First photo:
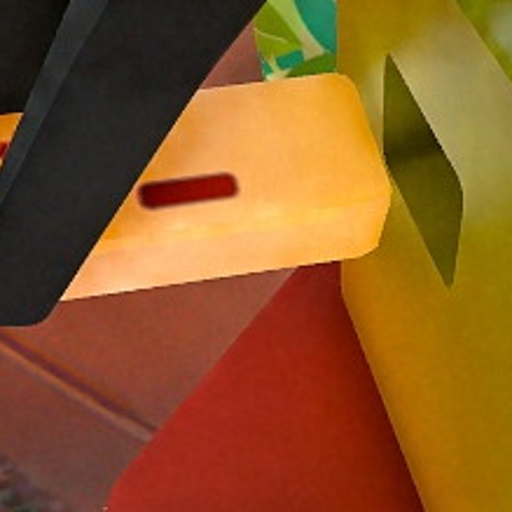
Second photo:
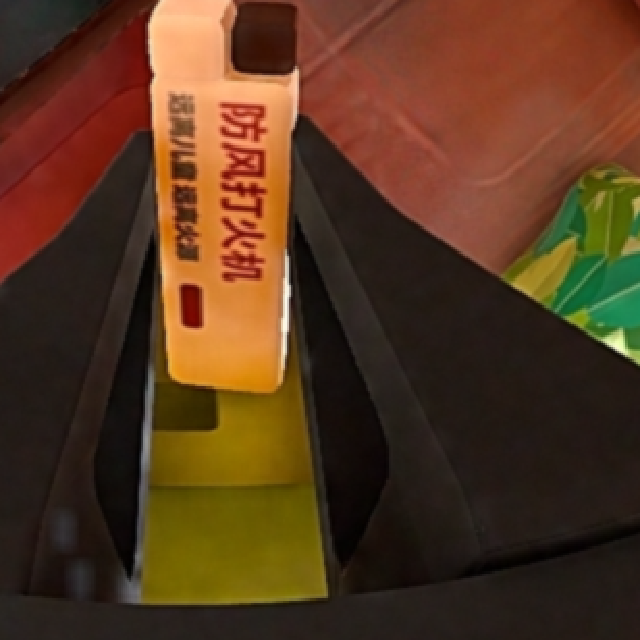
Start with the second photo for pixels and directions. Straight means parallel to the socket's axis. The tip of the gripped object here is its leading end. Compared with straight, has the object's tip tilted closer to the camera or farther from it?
Farther from the camera.
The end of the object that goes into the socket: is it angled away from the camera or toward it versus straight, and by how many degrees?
Away from the camera, 7°
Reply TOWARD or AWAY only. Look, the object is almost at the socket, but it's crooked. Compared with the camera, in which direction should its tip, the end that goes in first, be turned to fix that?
TOWARD
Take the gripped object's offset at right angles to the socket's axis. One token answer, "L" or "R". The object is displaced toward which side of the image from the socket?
R
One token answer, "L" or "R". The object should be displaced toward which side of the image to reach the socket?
L
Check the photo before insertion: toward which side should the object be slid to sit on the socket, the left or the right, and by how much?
The left, 13 mm
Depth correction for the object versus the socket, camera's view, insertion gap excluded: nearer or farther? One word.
nearer
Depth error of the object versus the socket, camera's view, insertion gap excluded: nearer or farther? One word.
farther
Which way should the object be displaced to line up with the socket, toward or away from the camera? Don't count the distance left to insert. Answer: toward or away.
toward
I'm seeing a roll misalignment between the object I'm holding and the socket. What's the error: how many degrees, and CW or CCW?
10° CW
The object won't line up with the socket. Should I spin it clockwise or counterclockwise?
Spin it 10° counterclockwise.
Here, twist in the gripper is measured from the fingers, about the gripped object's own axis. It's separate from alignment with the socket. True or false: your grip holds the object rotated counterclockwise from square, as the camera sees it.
False
